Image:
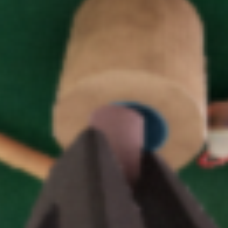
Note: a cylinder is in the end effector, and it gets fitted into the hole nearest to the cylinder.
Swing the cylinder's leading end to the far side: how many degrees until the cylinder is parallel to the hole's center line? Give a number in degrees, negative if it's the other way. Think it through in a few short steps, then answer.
If it were straight, the cylinder would be seen about 45° from end-on
It's seen about 56° from end-on
Its back end leans 56 - 45 = 11° to the far side, so its leading end points to the near side
=> 11

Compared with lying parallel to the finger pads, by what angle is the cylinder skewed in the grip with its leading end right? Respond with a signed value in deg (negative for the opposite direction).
2

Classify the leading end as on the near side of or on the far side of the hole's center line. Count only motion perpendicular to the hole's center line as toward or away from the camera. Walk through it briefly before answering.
Leading end at [117, 118], hole at [128, 130]
Gap along the axis ≈ 2.7 mm
Pushed straight in, it lands at [118, 109]
Its miss has a component of 20.8 px to the near side
Scale that way ≈ 3.54 px/mm
Offset = 20.8 / 3.54 = 5.9 mm
=> Near side

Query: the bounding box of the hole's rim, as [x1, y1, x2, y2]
[92, 104, 165, 155]

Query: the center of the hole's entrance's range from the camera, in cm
12.0 cm

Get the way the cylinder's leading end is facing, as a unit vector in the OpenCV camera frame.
[0.15, -0.82, 0.55]

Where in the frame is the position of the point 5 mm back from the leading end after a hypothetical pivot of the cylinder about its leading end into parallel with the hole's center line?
[115, 137]
